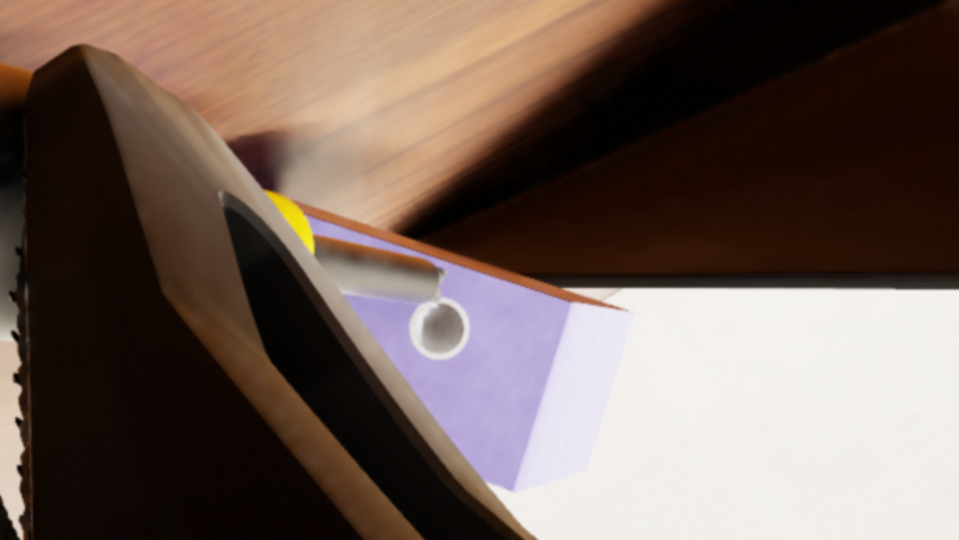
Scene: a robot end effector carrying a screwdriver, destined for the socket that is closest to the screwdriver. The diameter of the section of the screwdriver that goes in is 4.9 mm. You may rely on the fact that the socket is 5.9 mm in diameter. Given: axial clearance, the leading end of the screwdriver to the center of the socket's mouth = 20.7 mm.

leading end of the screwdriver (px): x=435, y=284
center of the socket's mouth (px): x=439, y=328
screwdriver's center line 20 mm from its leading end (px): x=370, y=272
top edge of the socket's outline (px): x=439, y=302
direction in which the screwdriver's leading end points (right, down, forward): [0.29, 0.20, 0.94]
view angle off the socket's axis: 14°
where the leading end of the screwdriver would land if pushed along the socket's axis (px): x=477, y=291
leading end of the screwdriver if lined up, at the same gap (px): x=393, y=325
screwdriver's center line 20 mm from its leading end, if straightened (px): x=386, y=276
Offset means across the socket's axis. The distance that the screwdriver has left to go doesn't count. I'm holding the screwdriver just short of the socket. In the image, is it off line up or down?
up
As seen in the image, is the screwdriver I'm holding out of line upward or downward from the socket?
upward
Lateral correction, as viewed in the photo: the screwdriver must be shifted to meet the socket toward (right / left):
Left
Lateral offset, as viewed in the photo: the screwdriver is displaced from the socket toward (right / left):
Right
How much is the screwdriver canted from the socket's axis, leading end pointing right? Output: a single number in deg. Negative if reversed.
+5
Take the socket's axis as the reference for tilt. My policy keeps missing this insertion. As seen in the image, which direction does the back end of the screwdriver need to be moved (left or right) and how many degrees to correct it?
Right, 5 degrees
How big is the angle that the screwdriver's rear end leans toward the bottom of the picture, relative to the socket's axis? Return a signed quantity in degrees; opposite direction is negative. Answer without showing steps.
-1
